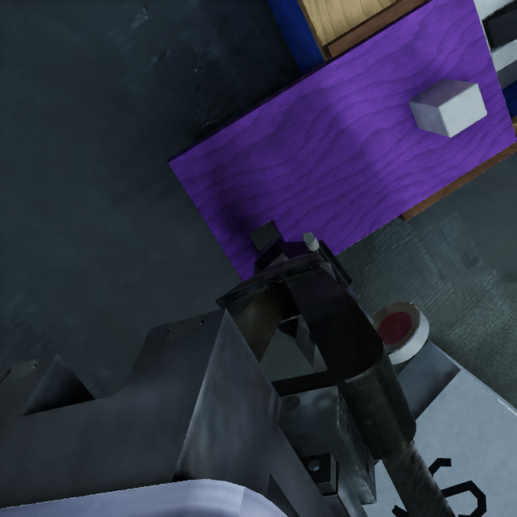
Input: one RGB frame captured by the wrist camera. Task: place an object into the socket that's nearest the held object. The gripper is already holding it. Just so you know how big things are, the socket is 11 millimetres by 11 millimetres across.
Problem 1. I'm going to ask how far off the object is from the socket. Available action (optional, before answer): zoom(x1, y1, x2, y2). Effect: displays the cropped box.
zoom(240, 200, 360, 320)
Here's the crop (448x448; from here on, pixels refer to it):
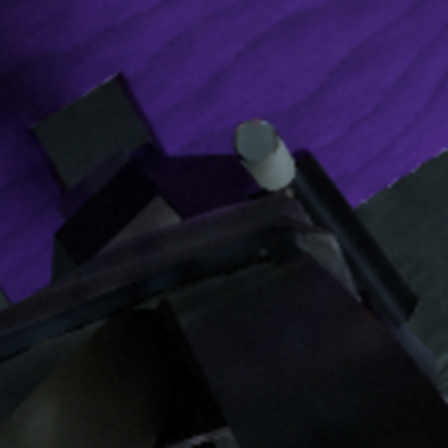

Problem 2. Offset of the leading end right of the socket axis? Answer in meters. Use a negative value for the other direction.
0.0002

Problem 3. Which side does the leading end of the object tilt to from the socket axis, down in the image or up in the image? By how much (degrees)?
0°

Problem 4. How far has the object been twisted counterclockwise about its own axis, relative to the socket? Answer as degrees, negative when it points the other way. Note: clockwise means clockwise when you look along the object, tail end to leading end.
13

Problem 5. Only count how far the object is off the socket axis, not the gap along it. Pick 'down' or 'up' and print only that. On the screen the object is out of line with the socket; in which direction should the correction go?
up

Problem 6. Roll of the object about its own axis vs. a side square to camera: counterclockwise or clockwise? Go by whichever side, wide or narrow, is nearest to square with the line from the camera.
counterclockwise

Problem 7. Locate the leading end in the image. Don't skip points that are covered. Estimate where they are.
(106, 194)

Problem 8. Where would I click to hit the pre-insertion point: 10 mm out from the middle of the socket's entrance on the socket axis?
(125, 173)

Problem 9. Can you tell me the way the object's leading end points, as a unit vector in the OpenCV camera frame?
[-0.27, -0.35, 0.90]

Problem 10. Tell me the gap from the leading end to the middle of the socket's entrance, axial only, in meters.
0.0019 m

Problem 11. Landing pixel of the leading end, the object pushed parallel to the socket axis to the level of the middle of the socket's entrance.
(101, 188)

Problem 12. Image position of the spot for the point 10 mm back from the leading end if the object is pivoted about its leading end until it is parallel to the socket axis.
(131, 226)

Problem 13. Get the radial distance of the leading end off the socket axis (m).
0.0054 m
